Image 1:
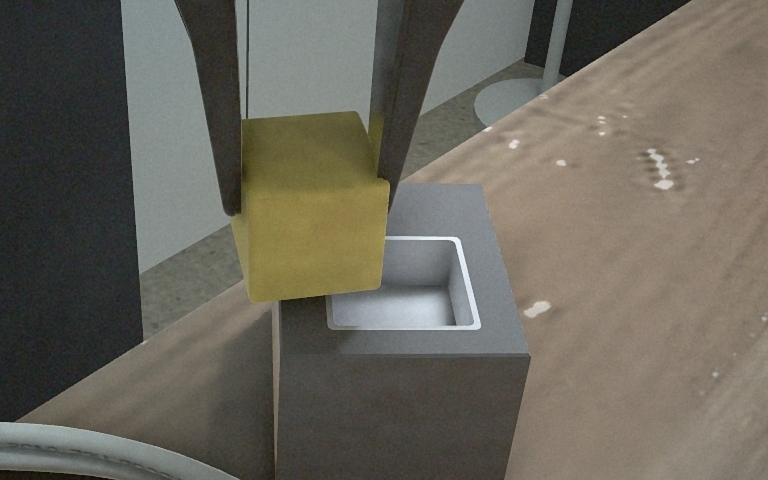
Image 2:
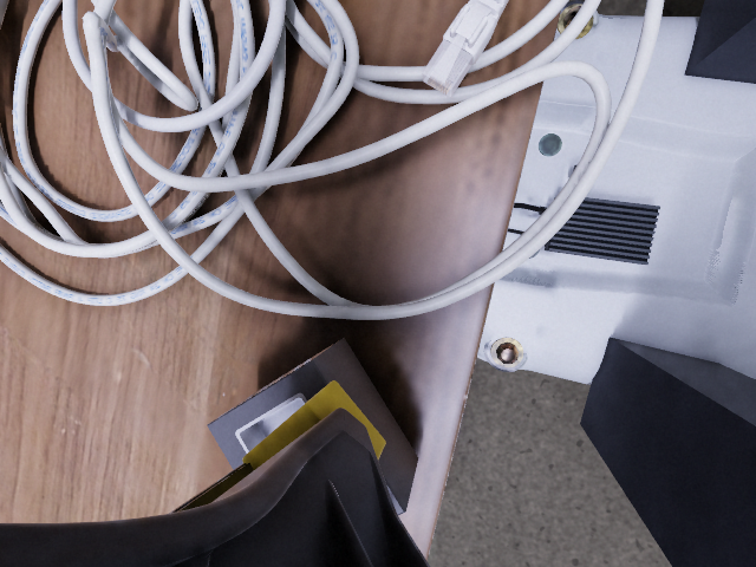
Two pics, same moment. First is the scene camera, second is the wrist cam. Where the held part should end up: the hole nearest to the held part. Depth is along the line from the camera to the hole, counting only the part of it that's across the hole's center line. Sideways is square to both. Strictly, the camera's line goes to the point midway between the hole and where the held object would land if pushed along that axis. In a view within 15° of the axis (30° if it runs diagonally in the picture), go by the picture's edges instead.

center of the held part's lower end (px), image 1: [303, 256]
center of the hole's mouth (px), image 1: [397, 280]
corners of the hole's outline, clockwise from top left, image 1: [326, 239], [454, 240], [475, 325], [333, 325]
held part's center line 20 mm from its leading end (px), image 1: [306, 172]
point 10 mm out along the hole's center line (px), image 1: [402, 240]
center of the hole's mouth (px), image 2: [289, 450]
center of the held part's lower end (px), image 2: [332, 433]
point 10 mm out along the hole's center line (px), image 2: [276, 464]
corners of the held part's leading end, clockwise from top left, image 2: [279, 426], [335, 377], [388, 441], [329, 489]
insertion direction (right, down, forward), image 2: [0.20, -0.07, 0.98]
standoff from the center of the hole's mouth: 5 mm
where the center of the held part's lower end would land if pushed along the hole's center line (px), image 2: [337, 427]
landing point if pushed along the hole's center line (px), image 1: [302, 276]
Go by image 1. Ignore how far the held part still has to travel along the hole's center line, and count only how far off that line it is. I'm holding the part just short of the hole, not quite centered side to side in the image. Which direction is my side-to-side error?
Leftward.
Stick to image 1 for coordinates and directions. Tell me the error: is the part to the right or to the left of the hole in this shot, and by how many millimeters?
To the left, 19 millimeters
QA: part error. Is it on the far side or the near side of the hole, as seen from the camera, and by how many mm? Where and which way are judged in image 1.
Near side, 1 mm
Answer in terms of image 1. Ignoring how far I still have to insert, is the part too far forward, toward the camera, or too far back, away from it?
It's too far forward.
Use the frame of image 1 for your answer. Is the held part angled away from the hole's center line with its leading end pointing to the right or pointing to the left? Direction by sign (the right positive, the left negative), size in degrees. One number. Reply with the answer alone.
0
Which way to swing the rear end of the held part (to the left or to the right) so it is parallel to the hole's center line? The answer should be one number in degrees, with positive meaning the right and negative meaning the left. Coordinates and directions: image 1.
0
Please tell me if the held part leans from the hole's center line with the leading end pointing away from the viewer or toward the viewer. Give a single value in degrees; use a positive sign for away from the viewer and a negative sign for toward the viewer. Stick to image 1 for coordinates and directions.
2
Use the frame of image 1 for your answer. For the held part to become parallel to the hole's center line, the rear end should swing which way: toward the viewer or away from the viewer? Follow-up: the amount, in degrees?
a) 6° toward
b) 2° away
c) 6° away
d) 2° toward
b
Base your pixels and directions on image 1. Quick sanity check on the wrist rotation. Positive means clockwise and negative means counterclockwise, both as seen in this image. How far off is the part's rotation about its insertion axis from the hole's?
-9°
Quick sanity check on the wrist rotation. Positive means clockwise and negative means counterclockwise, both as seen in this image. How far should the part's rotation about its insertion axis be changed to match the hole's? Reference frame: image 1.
9°
